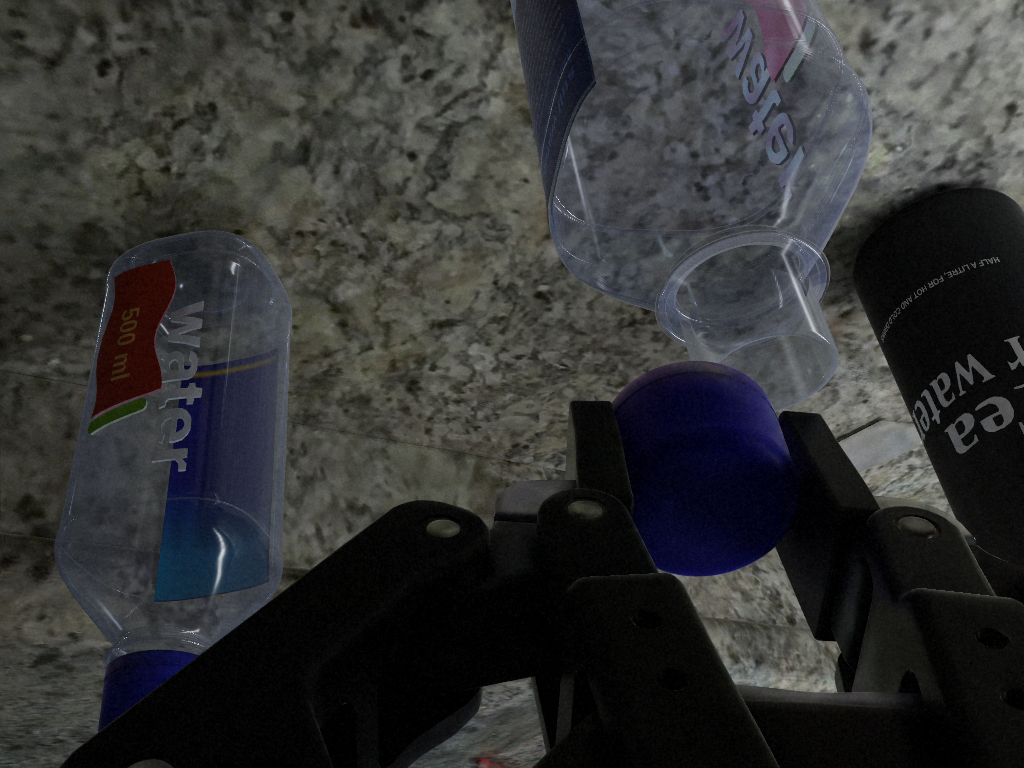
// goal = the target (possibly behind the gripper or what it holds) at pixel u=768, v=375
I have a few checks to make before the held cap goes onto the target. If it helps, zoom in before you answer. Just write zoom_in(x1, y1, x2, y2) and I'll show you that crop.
zoom_in(504, 110, 1024, 630)
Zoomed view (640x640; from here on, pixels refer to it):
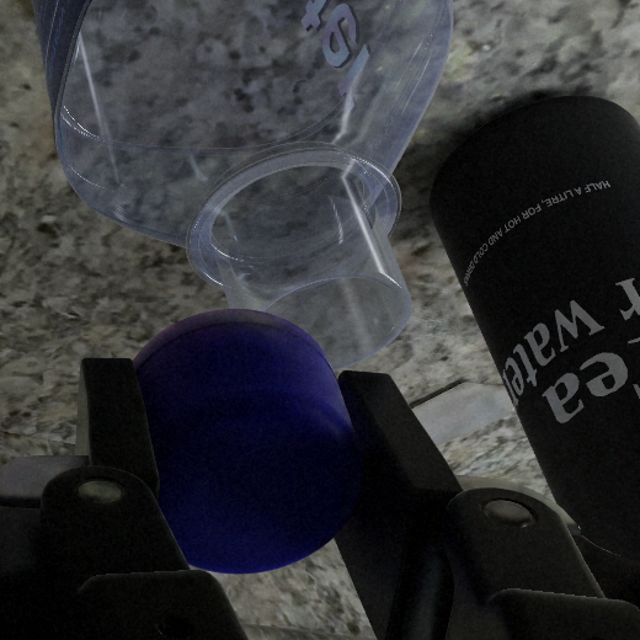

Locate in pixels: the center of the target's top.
(325, 326)

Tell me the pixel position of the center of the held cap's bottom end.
(226, 402)

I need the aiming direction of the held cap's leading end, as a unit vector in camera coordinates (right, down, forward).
[0.03, -0.49, 0.87]

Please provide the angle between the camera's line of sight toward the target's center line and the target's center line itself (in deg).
56.0°

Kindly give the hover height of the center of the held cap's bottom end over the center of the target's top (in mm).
9.1 mm

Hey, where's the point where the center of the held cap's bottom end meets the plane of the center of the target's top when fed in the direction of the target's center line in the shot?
(213, 351)

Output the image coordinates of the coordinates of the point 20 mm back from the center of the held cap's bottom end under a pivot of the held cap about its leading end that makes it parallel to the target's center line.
(259, 526)

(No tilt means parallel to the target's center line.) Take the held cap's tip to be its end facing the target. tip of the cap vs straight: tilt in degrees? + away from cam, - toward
+24.6°

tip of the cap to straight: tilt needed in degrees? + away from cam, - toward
-24.6°

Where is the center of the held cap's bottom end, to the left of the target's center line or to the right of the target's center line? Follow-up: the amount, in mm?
left, 16.5 mm
